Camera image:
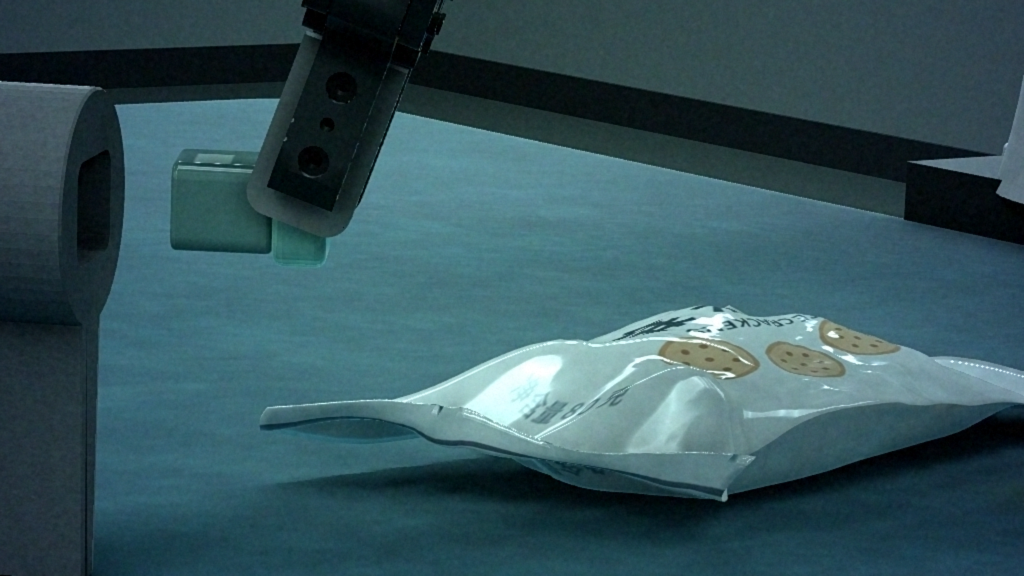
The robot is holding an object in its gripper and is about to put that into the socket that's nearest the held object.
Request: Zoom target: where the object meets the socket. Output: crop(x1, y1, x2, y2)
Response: crop(30, 80, 260, 310)
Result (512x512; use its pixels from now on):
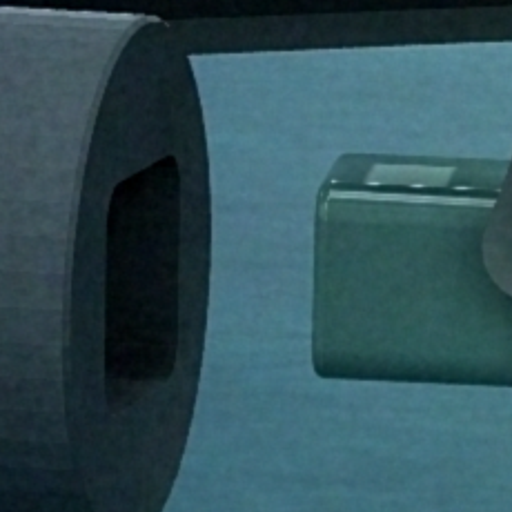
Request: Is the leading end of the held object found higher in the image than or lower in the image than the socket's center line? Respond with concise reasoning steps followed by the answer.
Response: Leading end at (324, 264), socket at (142, 283)
Gap along the axis ≈ 16.8 mm
Pushed straight in, it lands at (148, 253)
Its miss has a component of 30.7 px toward the top of the picture
Scale that way ≈ 10.73 px/mm
Offset = 30.7 / 10.73 = 2.9 mm
Answer: higher
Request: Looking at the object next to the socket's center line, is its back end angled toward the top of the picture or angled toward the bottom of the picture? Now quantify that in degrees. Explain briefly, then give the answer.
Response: Leading end at (324, 264)
10 mm back along its center line: (431, 269)
If it were straight, that would be at (429, 270)
The difference has a component of 1.8 px toward the top of the picture
At about 10.77 px/mm, that's 1.8 / 10.77 = 0.2 mm
Its back end leans asin(0.2 / 10) = 1° that way, so its leading end points toward the bottom of the picture
Answer: up, 1°
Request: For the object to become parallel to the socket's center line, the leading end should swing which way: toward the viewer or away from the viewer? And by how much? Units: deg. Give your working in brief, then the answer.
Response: If it were straight, the object would be seen about 76° from end-on
It's seen about 84° from end-on
Its back end leans 84 - 76 = 8° away from the viewer, so its leading end points toward the viewer
Answer: away, 8°
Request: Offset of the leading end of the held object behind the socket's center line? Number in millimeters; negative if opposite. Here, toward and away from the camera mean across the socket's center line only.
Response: +1.5
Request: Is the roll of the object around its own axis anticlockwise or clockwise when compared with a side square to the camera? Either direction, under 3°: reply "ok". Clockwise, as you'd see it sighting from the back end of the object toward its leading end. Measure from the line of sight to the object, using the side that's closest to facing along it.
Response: anticlockwise
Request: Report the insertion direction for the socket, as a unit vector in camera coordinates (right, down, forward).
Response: [-0.99, -0.06, 0.15]
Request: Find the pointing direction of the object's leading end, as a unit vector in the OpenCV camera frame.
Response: [-1.00, -0.05, 0.01]
